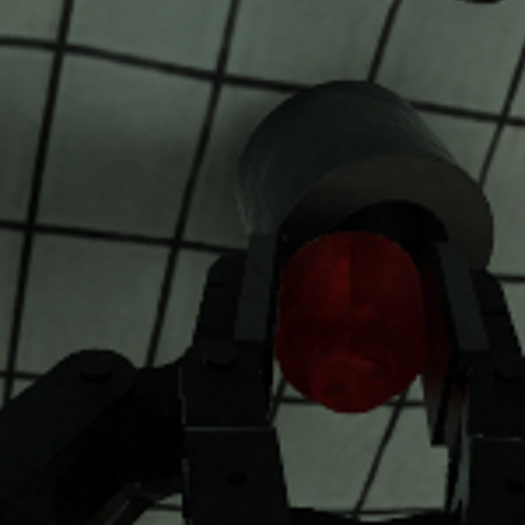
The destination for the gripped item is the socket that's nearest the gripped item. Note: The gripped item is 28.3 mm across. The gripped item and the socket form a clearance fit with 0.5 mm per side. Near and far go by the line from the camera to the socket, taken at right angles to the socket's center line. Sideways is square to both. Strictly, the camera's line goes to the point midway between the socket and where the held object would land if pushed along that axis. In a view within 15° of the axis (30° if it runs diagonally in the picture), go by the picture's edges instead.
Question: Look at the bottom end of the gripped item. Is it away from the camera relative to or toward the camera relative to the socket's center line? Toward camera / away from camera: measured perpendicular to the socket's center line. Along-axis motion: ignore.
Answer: Toward
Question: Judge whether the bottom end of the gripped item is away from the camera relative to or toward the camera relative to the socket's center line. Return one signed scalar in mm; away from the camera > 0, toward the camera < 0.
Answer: -5.3
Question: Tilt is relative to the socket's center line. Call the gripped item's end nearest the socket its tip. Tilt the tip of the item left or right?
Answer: Left
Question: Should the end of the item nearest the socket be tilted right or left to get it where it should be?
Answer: left
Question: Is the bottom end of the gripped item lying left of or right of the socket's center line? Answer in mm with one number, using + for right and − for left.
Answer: -8.8
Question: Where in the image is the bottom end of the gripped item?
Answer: (349, 287)
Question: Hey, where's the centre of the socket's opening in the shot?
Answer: (384, 260)
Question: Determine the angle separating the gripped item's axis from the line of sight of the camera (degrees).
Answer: 37
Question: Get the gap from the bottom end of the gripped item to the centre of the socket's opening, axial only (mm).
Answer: 9.9
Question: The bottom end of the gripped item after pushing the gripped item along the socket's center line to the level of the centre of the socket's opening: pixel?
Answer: (337, 261)
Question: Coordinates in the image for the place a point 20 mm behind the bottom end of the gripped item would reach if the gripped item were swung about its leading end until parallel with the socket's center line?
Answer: (378, 345)
